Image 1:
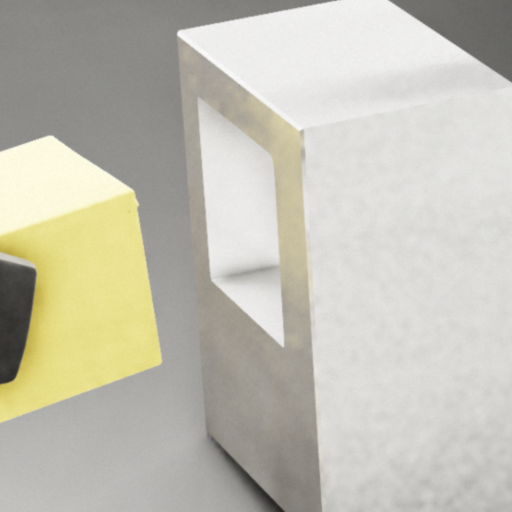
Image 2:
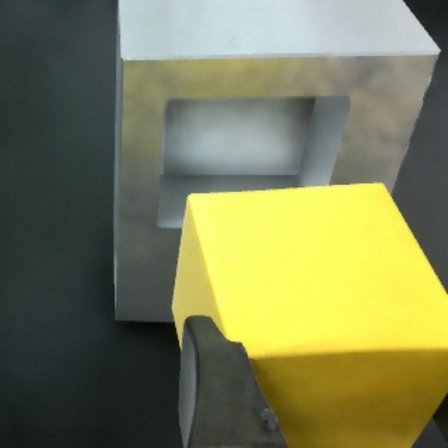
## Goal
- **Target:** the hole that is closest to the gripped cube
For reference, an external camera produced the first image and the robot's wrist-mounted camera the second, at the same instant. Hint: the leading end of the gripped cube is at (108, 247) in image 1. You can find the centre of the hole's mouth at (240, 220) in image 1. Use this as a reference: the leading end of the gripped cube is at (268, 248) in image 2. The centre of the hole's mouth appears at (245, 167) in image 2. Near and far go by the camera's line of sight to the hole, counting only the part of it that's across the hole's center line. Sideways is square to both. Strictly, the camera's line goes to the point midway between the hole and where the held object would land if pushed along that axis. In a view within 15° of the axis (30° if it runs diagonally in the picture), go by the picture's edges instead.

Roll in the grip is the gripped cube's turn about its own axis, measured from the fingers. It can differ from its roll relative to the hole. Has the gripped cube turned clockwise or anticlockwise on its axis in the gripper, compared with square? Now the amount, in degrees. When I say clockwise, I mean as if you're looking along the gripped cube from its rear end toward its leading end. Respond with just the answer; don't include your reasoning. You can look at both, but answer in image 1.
anticlockwise, 1 degree
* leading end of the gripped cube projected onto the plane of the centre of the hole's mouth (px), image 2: (246, 167)
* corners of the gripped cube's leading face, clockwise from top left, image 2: (186, 190), (385, 179), (337, 298), (169, 306)
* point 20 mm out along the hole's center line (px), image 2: (261, 228)
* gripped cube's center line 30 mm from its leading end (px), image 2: (319, 389)
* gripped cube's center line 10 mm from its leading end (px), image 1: (59, 264)
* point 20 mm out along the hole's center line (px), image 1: (138, 241)
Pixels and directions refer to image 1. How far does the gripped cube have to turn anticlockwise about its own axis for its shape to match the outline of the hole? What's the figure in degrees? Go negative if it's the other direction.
1
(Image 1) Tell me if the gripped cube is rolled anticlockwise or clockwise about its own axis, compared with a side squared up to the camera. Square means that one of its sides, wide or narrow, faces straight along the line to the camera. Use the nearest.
clockwise
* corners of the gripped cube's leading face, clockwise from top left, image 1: (52, 132), (137, 189), (165, 365), (81, 301)
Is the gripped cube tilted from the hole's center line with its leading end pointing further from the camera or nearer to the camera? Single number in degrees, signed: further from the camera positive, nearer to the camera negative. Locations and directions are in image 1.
4
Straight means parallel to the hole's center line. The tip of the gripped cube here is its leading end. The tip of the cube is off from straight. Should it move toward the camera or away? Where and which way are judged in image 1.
toward
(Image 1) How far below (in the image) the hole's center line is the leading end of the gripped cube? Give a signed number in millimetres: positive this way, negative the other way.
0.0
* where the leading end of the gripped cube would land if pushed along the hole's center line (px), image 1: (241, 220)
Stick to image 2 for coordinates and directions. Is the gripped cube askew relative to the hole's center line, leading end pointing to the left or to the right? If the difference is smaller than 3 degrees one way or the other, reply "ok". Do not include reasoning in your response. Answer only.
left
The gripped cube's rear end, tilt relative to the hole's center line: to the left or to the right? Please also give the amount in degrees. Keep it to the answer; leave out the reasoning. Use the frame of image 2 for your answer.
right, 4 degrees
